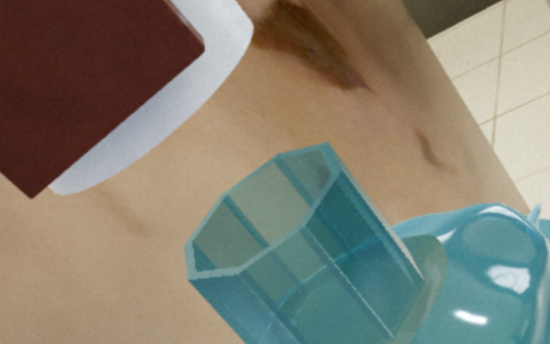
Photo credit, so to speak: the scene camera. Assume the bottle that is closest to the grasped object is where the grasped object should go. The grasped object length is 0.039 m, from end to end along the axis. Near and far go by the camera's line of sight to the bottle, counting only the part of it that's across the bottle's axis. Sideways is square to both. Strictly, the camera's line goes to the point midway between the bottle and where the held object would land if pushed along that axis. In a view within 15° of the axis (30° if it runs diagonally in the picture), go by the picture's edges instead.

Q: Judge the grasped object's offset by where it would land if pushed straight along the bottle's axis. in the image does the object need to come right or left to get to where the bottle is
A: right

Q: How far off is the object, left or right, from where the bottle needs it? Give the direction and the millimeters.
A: 2 mm left
